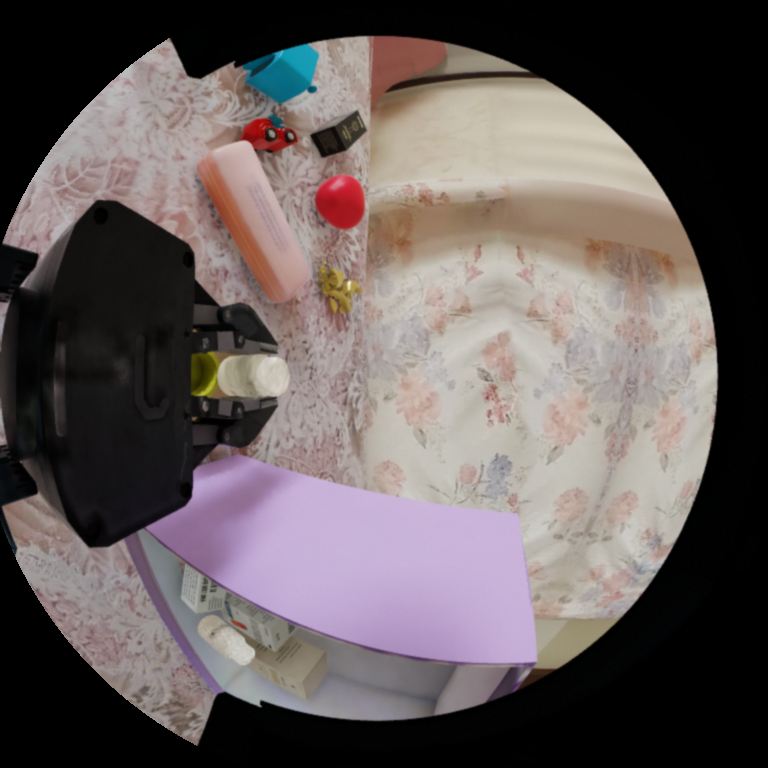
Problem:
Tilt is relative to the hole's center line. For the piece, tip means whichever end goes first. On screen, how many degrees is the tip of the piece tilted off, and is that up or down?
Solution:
4°, down

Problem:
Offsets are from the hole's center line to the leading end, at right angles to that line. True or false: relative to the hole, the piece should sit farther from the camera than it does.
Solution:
False

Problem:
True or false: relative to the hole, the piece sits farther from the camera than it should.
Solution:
True
